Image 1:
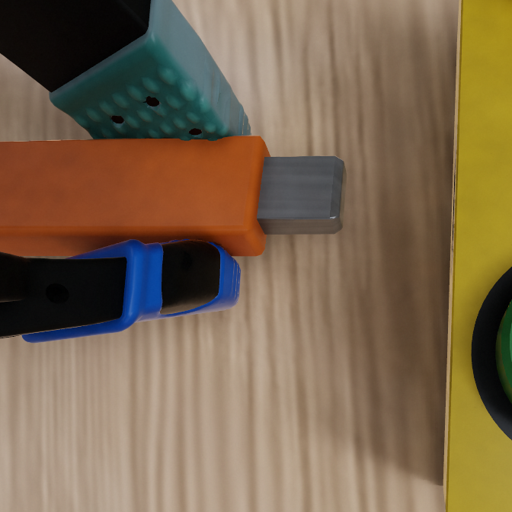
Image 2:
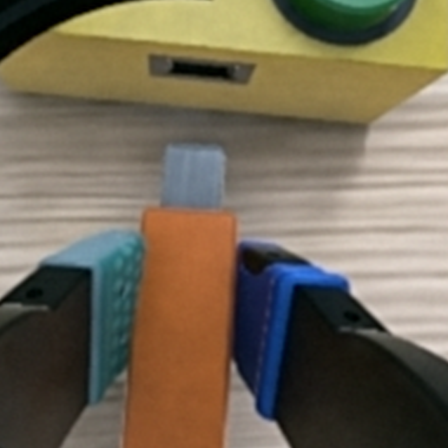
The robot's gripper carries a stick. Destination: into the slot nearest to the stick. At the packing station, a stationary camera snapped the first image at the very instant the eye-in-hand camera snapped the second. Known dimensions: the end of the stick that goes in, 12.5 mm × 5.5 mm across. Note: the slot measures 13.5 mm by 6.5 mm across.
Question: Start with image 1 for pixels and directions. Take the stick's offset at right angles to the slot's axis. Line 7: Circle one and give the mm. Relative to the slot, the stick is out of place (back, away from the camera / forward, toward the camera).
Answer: Forward, toward the camera, 4.3 mm
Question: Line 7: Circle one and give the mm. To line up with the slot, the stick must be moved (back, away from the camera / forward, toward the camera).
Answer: Back, away from the camera, 4.3 mm
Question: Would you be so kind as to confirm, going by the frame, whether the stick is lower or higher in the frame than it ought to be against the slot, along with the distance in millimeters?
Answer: Higher, 1.4 mm
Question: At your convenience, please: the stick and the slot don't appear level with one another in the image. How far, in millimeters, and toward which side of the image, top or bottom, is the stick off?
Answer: Toward the top, 1.4 mm
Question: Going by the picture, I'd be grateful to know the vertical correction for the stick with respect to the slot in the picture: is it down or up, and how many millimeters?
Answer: Down, 1.4 mm
